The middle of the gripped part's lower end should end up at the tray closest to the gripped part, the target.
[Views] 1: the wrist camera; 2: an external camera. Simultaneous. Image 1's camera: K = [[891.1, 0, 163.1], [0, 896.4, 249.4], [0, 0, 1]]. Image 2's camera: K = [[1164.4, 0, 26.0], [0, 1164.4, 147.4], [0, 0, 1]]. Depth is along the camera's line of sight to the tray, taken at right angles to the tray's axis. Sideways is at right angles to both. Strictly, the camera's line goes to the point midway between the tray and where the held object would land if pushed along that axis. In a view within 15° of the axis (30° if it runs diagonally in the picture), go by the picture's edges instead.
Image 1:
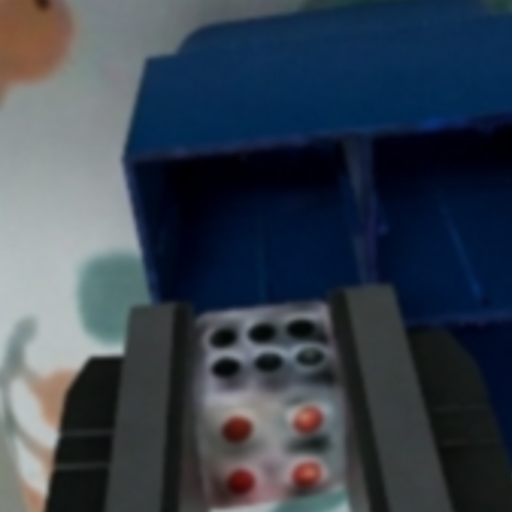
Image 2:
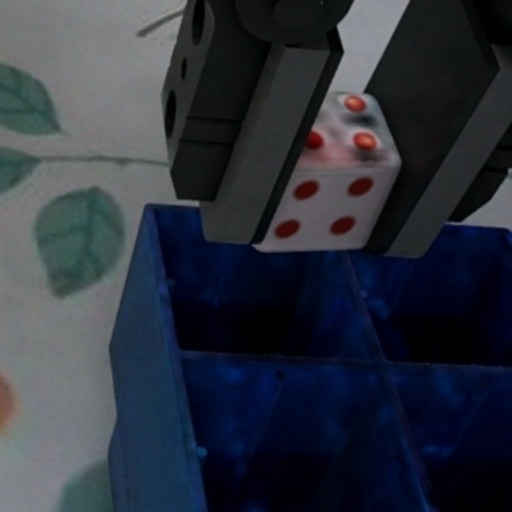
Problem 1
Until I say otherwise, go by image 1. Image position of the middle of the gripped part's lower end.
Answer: (265, 357)

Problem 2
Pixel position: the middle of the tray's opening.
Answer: (257, 247)

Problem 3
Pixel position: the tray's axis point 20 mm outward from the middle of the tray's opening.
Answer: (261, 339)

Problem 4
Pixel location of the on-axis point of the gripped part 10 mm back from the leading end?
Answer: (268, 415)

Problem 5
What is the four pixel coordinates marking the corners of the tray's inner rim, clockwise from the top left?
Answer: (133, 163), (361, 137), (370, 323), (168, 341)

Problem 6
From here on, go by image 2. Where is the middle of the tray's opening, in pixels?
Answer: (259, 280)

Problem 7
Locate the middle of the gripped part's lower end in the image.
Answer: (297, 215)

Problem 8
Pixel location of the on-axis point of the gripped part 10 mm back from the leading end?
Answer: (318, 161)

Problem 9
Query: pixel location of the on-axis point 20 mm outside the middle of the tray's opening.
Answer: (294, 182)

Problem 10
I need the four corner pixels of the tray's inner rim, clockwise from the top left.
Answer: (154, 208), (329, 219), (376, 360), (178, 350)

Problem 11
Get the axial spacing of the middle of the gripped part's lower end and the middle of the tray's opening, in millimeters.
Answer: 17.8

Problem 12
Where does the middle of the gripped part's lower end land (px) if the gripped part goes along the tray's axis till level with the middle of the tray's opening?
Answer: (265, 302)

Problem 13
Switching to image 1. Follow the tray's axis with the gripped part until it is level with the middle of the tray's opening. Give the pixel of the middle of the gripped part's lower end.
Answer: (261, 274)

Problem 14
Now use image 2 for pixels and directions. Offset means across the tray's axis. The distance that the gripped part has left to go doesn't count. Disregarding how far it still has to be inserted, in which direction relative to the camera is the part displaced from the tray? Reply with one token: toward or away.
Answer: toward

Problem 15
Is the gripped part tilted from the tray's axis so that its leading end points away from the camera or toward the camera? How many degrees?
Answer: 0°

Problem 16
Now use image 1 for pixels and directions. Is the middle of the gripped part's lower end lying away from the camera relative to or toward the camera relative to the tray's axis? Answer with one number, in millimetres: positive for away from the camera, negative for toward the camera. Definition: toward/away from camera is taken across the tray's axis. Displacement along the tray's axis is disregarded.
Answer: +4.5

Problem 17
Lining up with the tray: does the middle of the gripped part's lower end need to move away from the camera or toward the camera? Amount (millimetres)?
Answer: 4.5 mm toward
